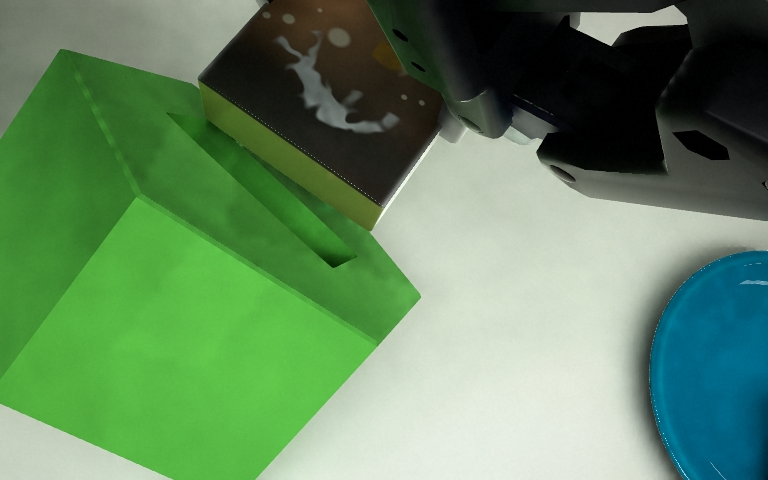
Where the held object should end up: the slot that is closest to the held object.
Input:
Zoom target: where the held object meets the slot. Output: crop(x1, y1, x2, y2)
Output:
crop(150, 30, 490, 370)
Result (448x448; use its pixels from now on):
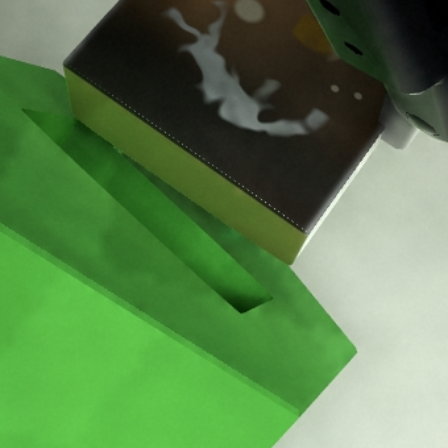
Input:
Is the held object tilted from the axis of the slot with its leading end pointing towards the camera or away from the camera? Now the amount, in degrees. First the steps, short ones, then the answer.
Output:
If it were straight, the held object would be seen about 77° from end-on
It's seen about 109° from end-on
Its tail end leans 109 - 77 = 32° away from the camera, so its leading end points towards the camera
=> towards, 32°
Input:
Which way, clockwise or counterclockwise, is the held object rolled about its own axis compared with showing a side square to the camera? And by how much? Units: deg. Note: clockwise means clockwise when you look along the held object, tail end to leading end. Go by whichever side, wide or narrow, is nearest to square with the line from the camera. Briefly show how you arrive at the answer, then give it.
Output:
Across its leading end, its midline runs from (66, 91) to (298, 253)
Square to the camera, that would run from (65, 79) to (290, 260)
So it's rolled about 12° clockwise
=> clockwise, 12°
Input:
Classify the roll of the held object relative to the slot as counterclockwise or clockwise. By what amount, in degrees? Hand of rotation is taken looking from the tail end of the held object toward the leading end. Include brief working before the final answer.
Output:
Across its leading end, its midline runs from (66, 91) to (298, 253)
Matched to the slot, that would run from (67, 97) to (299, 249)
So it's rolled about 5° counterclockwise
=> counterclockwise, 5°
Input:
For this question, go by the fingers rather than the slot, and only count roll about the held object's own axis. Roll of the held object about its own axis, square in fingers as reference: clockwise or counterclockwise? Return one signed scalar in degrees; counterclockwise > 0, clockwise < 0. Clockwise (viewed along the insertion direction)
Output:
+1
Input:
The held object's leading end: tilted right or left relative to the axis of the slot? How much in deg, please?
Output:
0°
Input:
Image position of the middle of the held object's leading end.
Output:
(181, 172)
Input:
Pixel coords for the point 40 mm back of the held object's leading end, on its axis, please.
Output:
(308, 15)
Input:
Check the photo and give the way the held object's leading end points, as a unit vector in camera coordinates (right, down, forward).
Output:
[-0.55, 0.78, -0.32]
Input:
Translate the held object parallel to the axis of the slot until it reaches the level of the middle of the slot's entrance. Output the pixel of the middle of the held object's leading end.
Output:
(153, 208)
